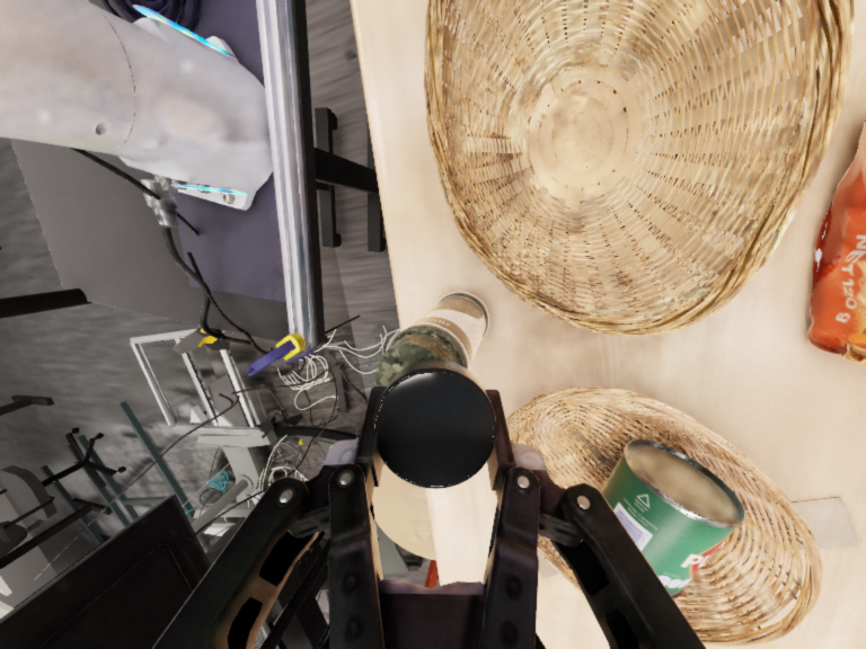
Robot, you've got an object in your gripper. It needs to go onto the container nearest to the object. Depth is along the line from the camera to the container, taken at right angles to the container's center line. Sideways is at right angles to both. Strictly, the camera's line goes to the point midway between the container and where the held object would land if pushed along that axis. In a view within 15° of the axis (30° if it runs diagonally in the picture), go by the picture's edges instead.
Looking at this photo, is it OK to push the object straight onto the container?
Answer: No. Tilt the object's back end 7° left and 19° farther from the camera, pivoting on its leading end. Shift the object 1.6 cm left. Then push it straight on.
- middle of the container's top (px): (412, 383)
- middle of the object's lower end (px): (435, 412)
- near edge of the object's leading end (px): (461, 365)
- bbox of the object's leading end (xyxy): [382, 358, 489, 463]
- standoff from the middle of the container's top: 0.9 cm
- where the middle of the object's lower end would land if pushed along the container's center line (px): (440, 401)
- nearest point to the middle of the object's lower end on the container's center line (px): (405, 392)
